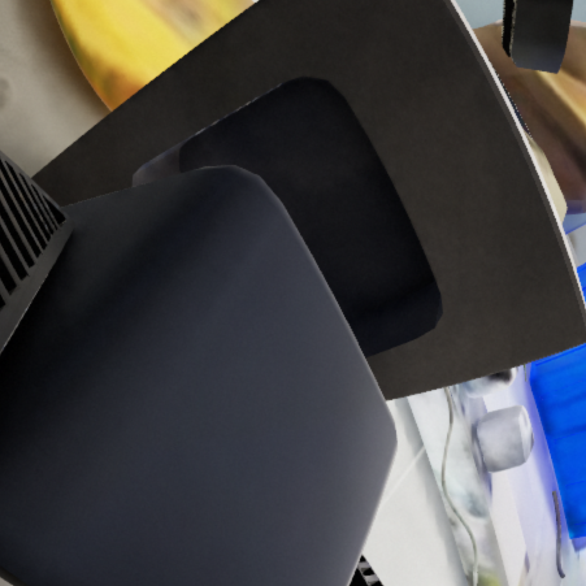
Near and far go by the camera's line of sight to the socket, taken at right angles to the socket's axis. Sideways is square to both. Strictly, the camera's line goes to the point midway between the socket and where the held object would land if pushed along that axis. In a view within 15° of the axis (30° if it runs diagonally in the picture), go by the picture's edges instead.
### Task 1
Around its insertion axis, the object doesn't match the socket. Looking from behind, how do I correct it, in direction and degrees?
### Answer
Counter-clockwise by 7°

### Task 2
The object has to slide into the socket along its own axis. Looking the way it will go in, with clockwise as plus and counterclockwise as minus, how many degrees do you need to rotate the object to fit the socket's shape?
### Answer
-7°

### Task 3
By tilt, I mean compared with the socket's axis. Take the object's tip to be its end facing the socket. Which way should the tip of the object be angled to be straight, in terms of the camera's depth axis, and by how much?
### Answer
Away from the camera, 14°
